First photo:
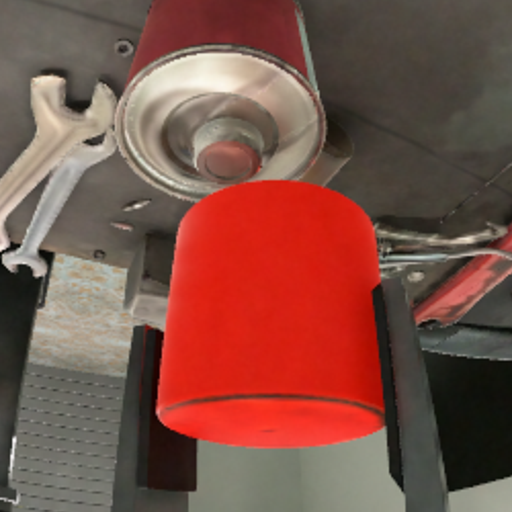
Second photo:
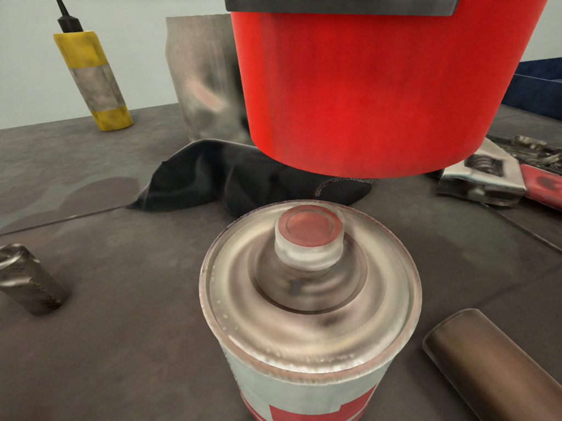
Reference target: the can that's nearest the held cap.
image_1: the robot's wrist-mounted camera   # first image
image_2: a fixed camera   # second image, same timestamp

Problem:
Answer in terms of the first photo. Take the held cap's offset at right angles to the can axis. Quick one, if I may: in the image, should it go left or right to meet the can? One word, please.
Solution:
left
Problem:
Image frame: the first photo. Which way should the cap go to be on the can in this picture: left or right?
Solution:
left
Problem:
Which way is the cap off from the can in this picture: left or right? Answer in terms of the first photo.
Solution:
right
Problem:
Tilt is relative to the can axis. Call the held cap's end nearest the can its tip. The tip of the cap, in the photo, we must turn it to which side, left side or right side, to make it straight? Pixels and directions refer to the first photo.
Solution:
left
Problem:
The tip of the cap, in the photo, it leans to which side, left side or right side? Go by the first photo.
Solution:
right
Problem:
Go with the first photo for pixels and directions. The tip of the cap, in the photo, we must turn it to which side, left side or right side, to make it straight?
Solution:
left
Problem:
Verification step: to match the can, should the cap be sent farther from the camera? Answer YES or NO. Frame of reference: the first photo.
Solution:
NO
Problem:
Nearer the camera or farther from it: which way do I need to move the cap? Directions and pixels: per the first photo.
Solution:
Nearer the camera.
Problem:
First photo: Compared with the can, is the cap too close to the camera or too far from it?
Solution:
Too far
